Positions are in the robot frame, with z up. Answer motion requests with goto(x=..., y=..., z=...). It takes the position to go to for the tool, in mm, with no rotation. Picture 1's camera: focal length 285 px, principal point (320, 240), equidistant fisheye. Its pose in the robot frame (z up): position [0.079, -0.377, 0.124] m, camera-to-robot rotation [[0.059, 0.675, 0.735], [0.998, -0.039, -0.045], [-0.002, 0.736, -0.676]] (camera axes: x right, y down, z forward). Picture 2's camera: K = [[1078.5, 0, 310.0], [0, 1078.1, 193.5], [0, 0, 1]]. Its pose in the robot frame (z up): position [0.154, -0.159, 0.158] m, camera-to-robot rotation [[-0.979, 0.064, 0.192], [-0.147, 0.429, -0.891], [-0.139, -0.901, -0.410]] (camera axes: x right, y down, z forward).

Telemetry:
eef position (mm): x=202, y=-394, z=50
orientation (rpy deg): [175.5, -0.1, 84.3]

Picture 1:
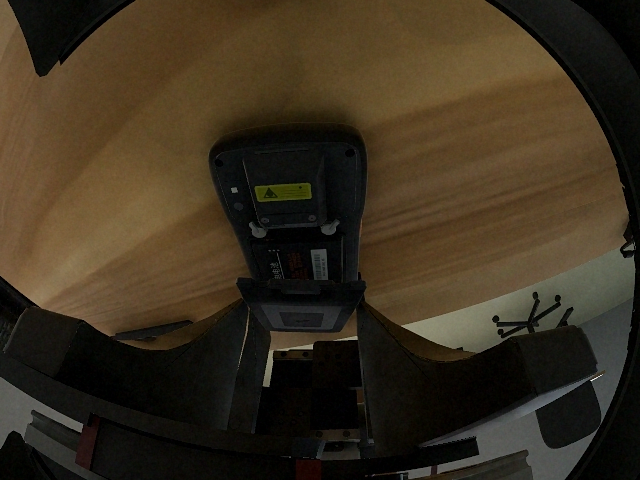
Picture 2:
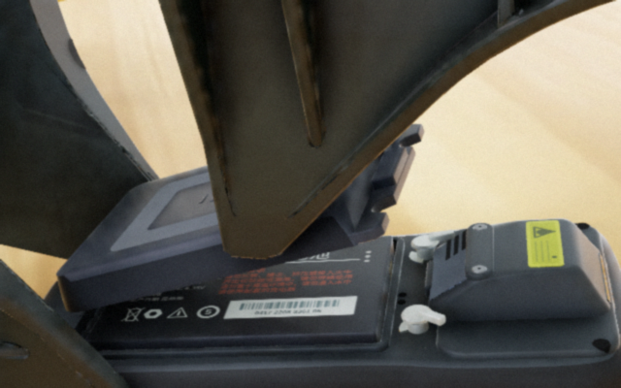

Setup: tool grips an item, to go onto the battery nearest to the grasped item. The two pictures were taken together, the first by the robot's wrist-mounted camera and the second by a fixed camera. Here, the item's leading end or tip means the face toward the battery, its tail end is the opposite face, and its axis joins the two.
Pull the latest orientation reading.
[175.5, -0.1, 84.3]

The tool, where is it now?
x=202, y=-394, z=50

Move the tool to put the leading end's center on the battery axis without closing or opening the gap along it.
goto(x=204, y=-395, z=50)
